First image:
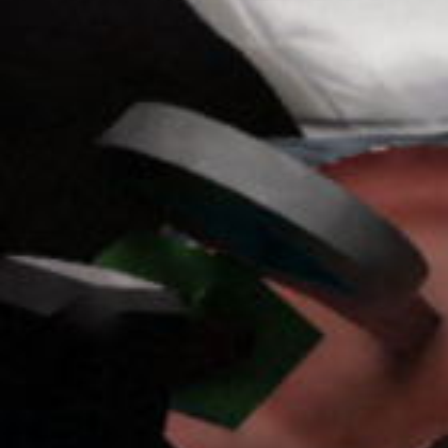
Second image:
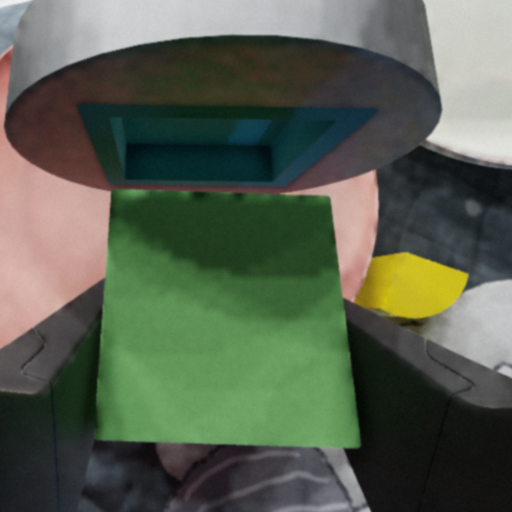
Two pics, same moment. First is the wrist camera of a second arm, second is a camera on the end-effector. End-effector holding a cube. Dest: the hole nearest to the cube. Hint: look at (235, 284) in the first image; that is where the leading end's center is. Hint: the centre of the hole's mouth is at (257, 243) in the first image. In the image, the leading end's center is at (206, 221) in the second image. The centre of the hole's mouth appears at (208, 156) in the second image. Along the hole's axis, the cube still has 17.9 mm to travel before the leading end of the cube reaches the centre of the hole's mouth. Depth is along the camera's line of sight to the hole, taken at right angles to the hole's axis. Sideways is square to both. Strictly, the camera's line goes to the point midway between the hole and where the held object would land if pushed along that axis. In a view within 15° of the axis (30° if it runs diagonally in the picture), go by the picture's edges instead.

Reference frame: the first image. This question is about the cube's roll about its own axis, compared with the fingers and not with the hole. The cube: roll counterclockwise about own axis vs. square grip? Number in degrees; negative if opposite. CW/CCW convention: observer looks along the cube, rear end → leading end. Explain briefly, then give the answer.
Across its leading end, its midline runs from (186, 242) to (278, 320)
Square in the fingers, that would run from (185, 242) to (279, 321)
So it's rolled about 1° clockwise
Answer: -1

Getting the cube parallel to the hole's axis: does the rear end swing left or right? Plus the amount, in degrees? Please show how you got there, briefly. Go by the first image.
Leading end at (235, 284)
10 mm back along its center line: (215, 302)
If it were straight, that would be at (218, 304)
The difference has a component of 3.0 px left
At about 3.29 px/mm, that's 3.0 / 3.29 = 0.9 mm
Its rear end leans asin(0.9 / 10) = 5° that way, so its leading end points right
Answer: right, 5 degrees

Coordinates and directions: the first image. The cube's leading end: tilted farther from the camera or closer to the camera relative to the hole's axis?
farther

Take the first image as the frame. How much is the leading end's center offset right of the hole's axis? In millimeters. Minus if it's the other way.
3.3

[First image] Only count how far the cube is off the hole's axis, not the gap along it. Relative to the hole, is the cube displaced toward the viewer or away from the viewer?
Away from the viewer

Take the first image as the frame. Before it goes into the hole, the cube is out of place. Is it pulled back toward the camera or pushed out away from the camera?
Pushed out

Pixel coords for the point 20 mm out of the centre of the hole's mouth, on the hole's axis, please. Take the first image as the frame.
(223, 282)

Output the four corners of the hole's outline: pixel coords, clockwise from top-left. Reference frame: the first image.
(149, 188), (258, 219), (353, 292), (255, 264)

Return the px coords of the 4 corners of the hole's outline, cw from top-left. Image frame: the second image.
(108, 117), (337, 120), (272, 181), (125, 179)

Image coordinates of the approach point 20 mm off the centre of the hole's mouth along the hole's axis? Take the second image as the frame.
(209, 226)

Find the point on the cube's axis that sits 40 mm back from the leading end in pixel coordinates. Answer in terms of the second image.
(209, 376)

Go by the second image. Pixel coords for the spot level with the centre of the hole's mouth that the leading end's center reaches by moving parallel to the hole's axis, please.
(205, 161)

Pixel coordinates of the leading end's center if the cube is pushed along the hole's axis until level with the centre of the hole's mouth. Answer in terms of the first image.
(265, 249)

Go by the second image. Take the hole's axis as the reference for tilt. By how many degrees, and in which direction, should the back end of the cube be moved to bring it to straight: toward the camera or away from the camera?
6°, away from the camera

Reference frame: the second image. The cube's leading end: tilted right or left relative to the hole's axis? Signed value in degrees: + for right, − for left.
0

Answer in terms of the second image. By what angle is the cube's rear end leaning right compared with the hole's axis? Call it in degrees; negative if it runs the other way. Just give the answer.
0
